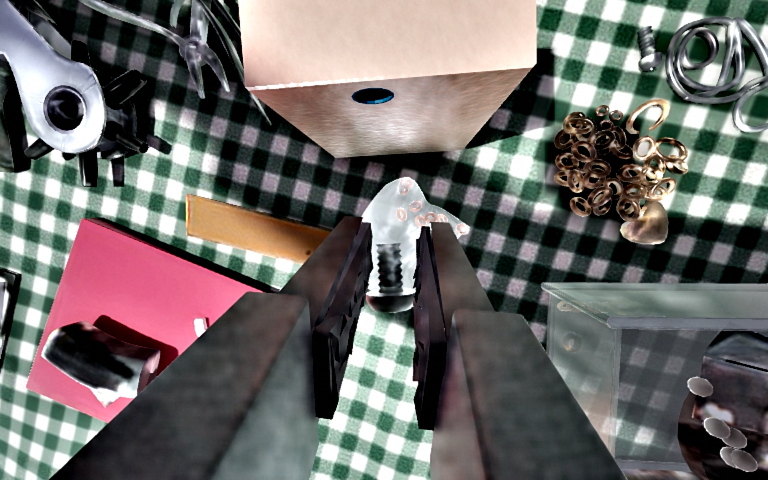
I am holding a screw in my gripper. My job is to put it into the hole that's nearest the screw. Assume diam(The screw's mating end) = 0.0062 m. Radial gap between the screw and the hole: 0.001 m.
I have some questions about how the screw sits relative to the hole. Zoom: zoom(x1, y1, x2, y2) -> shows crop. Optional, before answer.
zoom(200, 20, 560, 380)
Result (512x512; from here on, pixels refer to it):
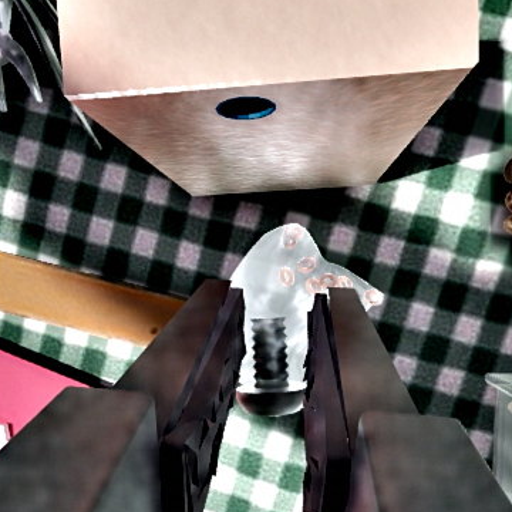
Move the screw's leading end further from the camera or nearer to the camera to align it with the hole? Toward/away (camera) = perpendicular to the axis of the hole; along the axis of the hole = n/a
nearer
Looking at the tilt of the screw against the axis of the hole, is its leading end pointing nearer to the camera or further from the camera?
further
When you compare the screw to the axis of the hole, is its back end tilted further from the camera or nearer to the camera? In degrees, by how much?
nearer, 5°
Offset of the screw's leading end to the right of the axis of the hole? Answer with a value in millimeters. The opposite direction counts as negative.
+2
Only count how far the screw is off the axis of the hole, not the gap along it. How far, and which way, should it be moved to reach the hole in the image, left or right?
2 mm left
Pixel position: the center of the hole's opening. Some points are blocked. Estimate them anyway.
(246, 108)
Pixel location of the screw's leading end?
(268, 318)
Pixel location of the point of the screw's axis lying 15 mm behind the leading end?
(273, 408)
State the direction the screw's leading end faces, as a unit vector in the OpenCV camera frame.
[-0.05, -1.00, 0.01]
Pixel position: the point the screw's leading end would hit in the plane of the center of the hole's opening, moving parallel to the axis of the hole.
(259, 117)
